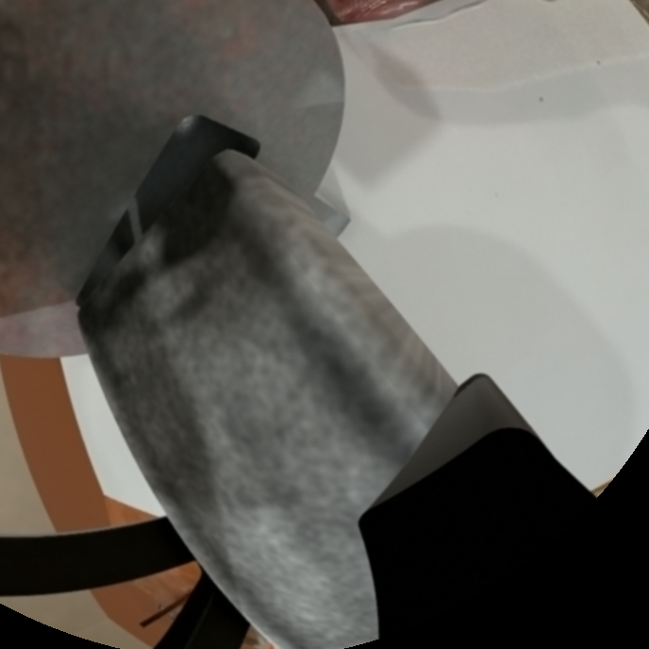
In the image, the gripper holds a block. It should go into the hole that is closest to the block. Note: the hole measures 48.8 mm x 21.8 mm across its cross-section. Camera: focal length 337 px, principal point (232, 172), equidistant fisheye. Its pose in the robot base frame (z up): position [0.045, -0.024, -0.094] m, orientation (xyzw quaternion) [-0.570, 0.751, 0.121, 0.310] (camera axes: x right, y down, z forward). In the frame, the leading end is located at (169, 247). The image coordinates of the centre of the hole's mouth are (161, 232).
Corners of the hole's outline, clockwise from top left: (188, 109), (265, 143), (149, 301), (71, 308)
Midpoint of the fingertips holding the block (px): (355, 485)
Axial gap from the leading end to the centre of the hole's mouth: 4.2 mm
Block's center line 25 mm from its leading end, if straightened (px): (248, 358)
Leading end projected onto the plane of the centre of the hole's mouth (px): (159, 231)

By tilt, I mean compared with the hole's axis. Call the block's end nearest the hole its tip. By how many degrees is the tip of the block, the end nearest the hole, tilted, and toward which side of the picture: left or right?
4.6° to the right

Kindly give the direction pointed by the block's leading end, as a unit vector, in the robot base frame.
[0.86, 0.50, -0.05]

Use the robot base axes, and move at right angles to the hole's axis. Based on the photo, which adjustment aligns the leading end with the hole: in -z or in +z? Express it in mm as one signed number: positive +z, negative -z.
-0.5

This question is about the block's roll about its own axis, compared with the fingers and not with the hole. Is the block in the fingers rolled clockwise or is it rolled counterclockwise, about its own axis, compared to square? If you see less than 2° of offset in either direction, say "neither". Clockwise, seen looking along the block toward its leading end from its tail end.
Clockwise

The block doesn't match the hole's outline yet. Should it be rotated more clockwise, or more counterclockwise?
It should be rotated more counterclockwise.

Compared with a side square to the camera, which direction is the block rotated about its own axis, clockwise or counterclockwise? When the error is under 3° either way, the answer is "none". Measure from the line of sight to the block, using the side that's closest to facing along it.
Counterclockwise

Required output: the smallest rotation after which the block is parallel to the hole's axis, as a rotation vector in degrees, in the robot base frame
[2, -2, 4]
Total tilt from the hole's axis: 4.6°
